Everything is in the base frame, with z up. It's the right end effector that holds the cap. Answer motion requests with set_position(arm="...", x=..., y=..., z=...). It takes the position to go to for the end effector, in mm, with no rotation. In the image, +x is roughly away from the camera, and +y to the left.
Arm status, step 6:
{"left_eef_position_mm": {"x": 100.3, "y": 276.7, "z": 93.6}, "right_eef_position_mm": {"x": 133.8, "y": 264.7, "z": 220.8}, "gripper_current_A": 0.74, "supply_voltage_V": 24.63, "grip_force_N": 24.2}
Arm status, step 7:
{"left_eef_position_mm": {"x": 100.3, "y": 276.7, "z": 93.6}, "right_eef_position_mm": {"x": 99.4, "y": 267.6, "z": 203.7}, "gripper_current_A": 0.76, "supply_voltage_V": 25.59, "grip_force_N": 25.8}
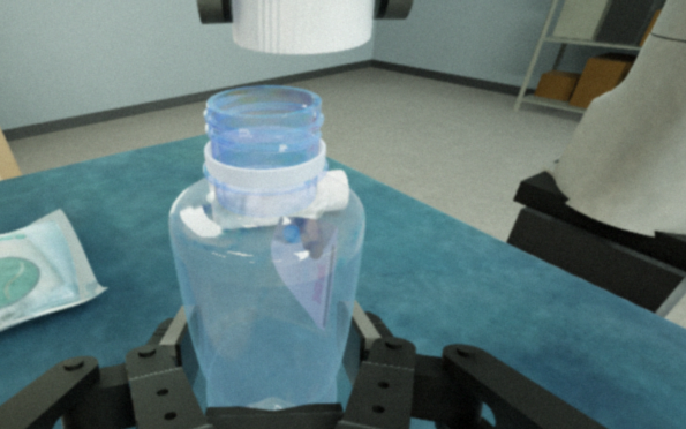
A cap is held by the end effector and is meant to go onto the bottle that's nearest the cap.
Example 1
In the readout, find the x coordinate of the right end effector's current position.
99.4 mm
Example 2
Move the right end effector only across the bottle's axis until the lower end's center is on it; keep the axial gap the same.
set_position(arm="right", x=93.2, y=276.7, z=203.7)
